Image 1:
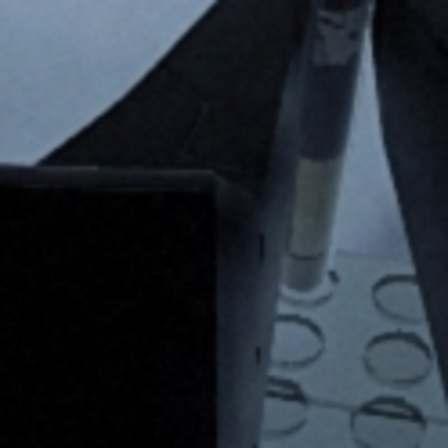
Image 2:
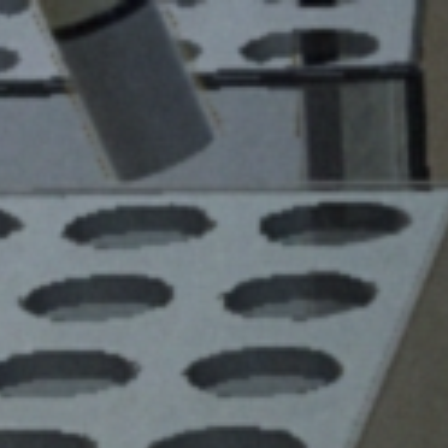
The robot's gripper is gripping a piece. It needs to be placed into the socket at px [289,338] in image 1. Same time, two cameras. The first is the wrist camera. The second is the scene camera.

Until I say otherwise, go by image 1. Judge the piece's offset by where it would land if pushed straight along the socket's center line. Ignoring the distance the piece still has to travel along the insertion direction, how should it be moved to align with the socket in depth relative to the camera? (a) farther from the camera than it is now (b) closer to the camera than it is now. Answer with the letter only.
b
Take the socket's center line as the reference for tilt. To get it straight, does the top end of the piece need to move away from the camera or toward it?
Away
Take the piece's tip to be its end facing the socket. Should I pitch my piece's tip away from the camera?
No.
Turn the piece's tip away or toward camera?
toward
